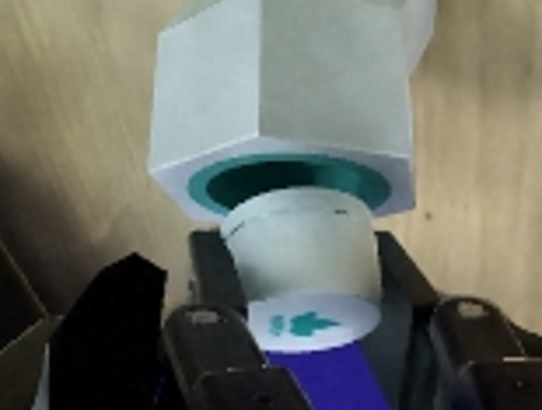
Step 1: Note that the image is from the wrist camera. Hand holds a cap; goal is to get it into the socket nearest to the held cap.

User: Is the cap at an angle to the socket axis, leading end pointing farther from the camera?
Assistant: yes
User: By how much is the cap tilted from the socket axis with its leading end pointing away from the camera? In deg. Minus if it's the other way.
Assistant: +10.6
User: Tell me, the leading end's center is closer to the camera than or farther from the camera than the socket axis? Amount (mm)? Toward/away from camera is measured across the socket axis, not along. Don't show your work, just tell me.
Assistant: closer, 2.9 mm
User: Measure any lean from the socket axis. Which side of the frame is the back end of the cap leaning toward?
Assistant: Right
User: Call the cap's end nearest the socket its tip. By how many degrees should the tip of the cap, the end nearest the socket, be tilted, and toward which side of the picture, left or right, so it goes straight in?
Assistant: 5.3° to the right
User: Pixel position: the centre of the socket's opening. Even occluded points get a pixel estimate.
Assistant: (288, 192)
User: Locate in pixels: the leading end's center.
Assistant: (296, 226)
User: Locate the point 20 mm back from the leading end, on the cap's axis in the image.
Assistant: (304, 321)
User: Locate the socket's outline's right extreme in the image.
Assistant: (372, 193)
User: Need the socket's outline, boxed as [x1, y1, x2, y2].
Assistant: [205, 161, 371, 219]
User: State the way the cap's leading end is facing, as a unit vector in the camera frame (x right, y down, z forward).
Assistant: [0.02, -0.83, 0.55]
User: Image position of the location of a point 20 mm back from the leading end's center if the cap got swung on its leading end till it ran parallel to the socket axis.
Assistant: (294, 327)
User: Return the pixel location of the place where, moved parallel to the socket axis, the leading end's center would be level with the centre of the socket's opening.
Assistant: (297, 187)
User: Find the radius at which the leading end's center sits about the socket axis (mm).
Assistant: 3.4 mm
